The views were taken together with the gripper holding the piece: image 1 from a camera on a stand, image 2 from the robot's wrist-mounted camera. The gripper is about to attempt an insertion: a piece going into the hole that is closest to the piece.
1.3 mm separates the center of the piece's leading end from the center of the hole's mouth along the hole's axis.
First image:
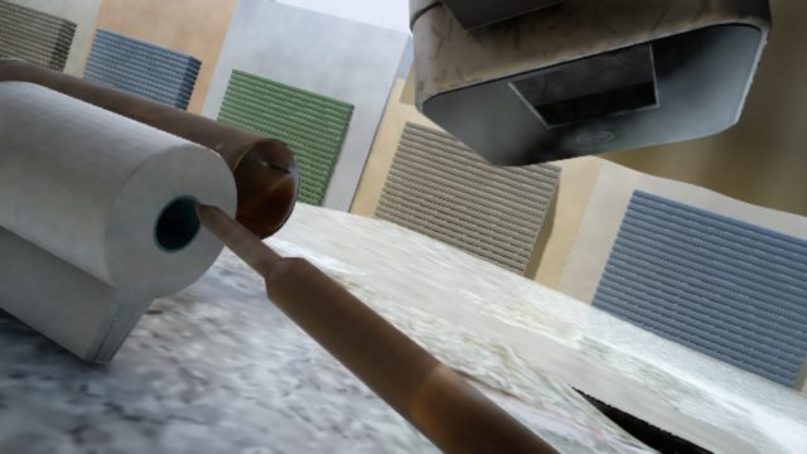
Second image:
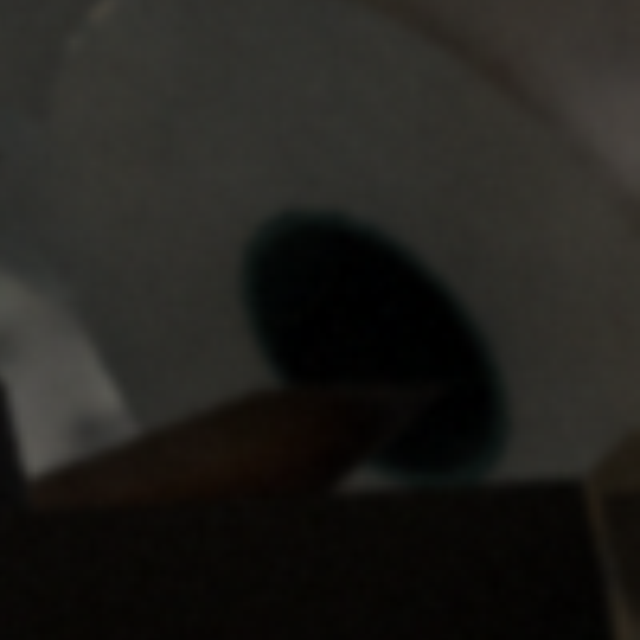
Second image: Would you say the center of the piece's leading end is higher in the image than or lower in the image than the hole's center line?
Lower
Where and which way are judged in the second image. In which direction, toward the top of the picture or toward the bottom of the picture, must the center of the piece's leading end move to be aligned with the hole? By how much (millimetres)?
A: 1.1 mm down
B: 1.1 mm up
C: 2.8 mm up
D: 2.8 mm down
C
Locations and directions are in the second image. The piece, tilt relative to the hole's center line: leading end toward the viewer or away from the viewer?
Toward
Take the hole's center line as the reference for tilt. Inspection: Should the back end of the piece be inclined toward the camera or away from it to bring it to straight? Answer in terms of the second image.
The back end should be inclined 2° toward the camera.
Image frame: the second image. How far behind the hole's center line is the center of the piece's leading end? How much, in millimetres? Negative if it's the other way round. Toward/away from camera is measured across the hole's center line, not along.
-4.6
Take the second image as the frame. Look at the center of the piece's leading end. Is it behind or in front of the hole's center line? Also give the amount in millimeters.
4.6 mm in front
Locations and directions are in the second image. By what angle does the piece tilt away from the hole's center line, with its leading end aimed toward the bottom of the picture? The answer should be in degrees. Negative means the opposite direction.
14
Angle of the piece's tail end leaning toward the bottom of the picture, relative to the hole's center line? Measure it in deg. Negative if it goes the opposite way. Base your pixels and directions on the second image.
-14
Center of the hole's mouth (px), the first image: (179, 224)
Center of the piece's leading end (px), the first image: (192, 202)
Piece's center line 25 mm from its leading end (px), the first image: (265, 261)
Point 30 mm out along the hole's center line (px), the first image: (295, 276)
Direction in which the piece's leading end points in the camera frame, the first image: [-0.74, -0.46, 0.49]
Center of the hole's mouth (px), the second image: (371, 350)
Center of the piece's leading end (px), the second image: (451, 385)
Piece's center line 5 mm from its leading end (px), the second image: (330, 432)
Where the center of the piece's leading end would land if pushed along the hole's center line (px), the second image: (478, 366)
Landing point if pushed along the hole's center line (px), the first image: (188, 200)
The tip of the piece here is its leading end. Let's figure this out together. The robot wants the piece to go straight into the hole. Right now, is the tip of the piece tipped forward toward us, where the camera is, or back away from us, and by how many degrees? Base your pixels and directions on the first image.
Back away from us, 9 degrees.
